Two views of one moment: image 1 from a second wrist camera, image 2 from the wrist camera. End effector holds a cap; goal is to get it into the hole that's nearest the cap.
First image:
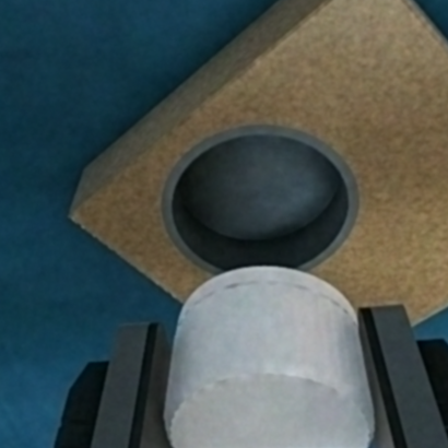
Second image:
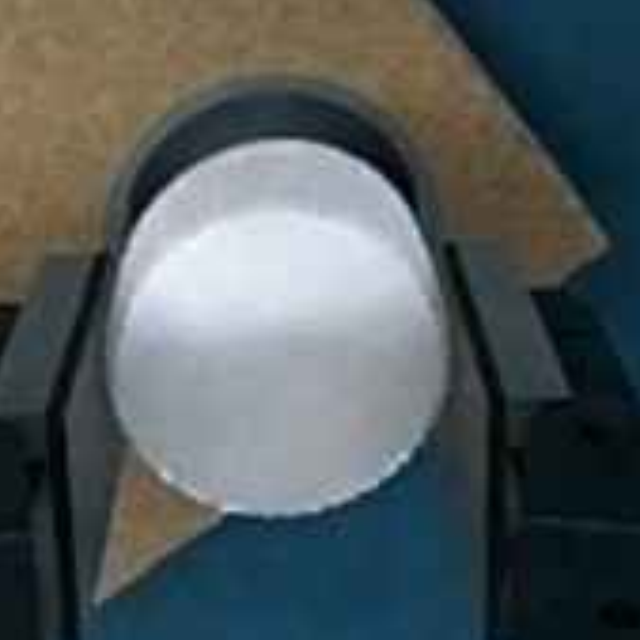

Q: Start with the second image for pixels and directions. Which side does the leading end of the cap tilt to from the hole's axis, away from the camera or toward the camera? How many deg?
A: 0.4° away

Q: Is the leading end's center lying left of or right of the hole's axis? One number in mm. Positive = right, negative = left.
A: +0.3

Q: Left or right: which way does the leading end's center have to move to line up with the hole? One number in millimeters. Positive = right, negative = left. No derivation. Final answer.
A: -0.3

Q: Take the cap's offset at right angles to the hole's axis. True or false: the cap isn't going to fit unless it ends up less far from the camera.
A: False
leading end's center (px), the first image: (265, 332)
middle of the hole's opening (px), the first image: (259, 210)
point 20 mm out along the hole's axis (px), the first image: (263, 276)
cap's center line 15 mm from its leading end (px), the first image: (268, 407)
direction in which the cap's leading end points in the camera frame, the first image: [0.04, -0.51, 0.86]
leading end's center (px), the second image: (274, 285)
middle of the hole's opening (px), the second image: (272, 237)
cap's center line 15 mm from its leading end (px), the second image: (276, 343)
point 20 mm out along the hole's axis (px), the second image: (271, 299)
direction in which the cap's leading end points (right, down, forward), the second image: [-0.02, -0.24, 0.97]
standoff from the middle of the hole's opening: 28.7 mm
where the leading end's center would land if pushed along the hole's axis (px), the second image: (275, 198)
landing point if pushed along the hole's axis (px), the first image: (259, 228)
